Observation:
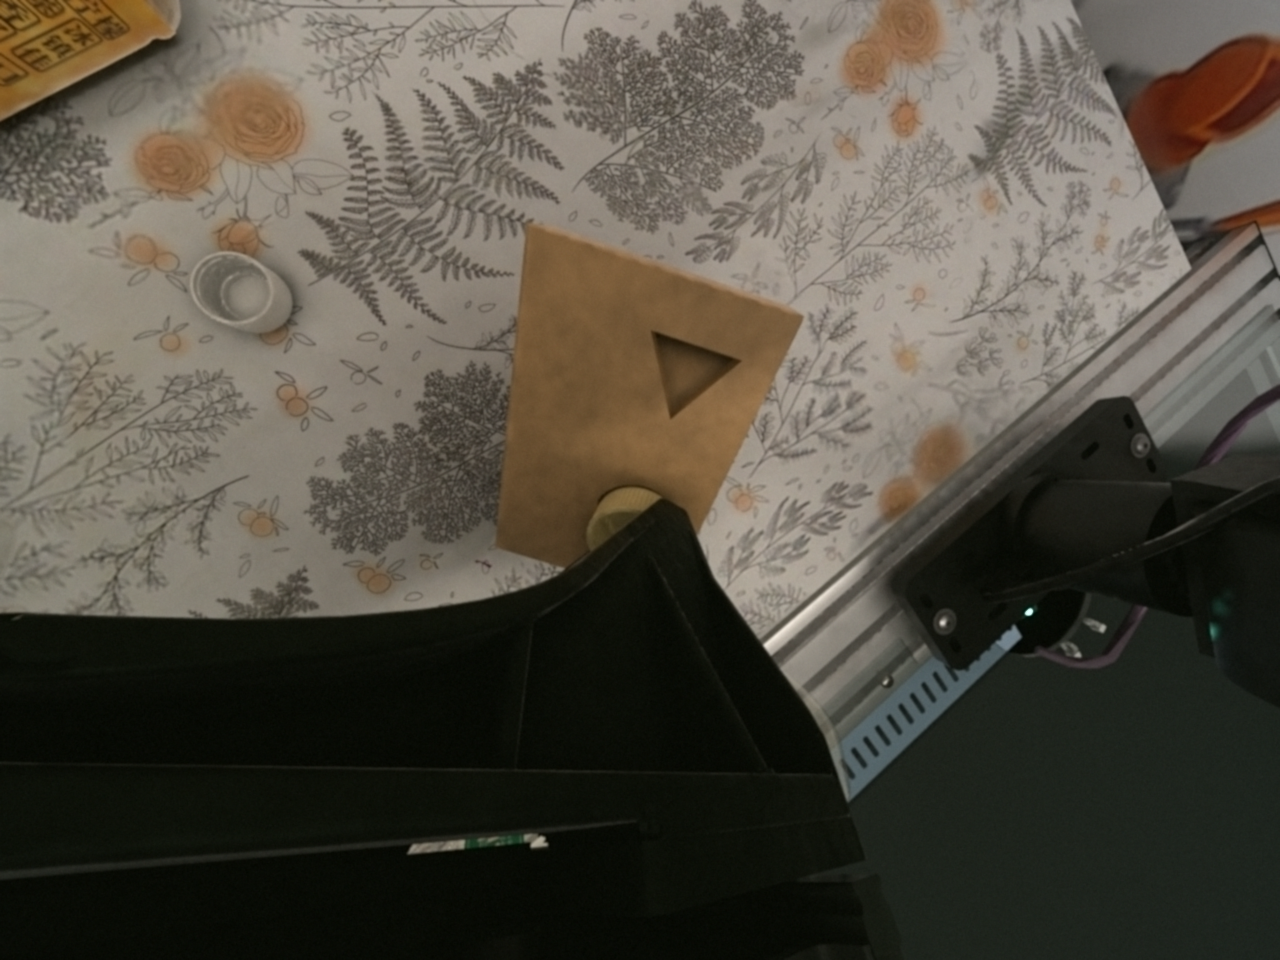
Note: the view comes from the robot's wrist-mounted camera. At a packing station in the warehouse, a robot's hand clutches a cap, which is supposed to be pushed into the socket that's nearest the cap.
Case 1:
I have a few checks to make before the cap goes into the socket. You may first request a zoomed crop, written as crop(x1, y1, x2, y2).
crop(560, 420, 730, 590)
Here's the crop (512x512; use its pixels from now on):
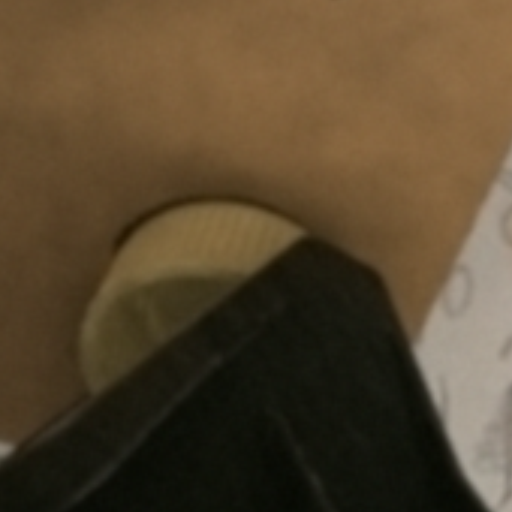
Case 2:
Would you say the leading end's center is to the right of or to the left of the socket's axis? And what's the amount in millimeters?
Right, 1.1 mm
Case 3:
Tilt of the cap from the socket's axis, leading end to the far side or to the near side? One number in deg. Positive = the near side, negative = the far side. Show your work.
If it were straight, the cap would be seen about 38° from end-on
It's seen about 40° from end-on
Its tail end leans 40 - 38 = 2° to the far side, so its leading end points to the near side
Answer: 2
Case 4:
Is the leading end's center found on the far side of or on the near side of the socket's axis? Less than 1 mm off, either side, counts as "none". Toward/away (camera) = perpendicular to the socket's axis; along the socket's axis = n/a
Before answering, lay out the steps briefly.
Leading end at (233, 298), socket at (223, 302)
Gap along the axis ≈ 4.0 mm
Pushed straight in, it lands at (237, 279)
Its miss has a component of 25.8 px to the near side
Scale that way ≈ 6.35 px/mm
Offset = 25.8 / 6.35 = 4.1 mm
Answer: Near side
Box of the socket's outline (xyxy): [100, 195, 351, 398]
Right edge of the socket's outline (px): (348, 330)
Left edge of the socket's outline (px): (100, 274)
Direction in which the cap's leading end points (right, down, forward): [0.18, -0.54, 0.82]
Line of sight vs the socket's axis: 39 deg
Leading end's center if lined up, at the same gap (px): (219, 322)
